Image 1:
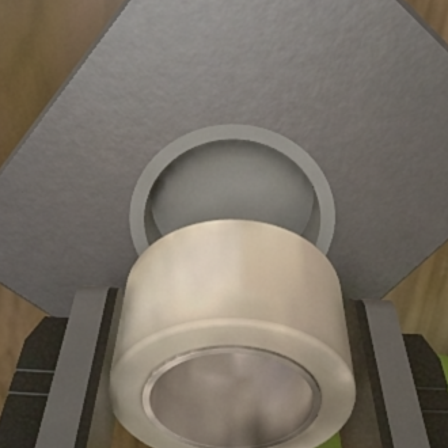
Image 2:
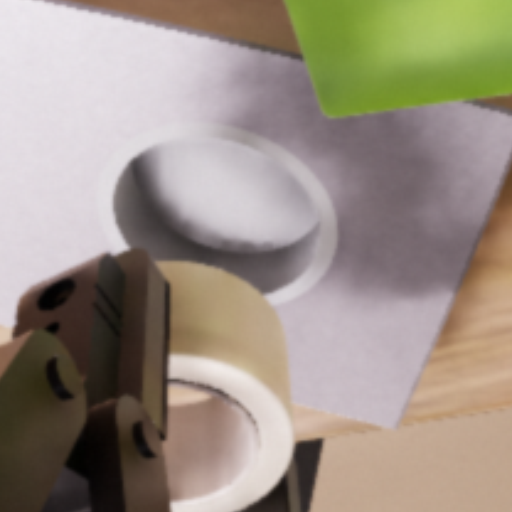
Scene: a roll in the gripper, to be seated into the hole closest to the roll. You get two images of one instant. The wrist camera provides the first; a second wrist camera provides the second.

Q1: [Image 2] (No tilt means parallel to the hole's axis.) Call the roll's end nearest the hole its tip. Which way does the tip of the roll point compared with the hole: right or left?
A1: Left

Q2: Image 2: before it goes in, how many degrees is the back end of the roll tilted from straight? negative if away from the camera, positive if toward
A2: +10°

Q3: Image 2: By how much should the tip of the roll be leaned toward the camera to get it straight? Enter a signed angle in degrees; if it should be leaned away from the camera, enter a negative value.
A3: 10°
